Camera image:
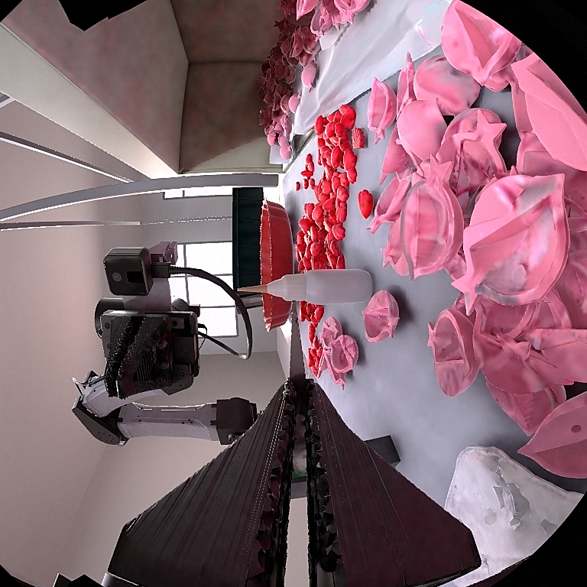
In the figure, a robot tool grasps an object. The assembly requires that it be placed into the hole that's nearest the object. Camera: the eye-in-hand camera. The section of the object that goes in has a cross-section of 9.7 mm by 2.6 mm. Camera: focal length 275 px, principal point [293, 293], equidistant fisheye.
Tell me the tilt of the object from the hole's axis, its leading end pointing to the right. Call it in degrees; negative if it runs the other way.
+7
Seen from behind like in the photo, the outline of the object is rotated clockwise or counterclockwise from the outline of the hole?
clockwise
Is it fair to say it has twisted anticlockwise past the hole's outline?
No
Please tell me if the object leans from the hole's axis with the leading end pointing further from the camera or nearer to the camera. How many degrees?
0 degrees
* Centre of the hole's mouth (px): [302, 473]
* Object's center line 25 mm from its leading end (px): [301, 455]
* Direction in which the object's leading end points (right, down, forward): [0.04, 0.86, 0.51]
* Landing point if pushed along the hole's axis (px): [302, 473]
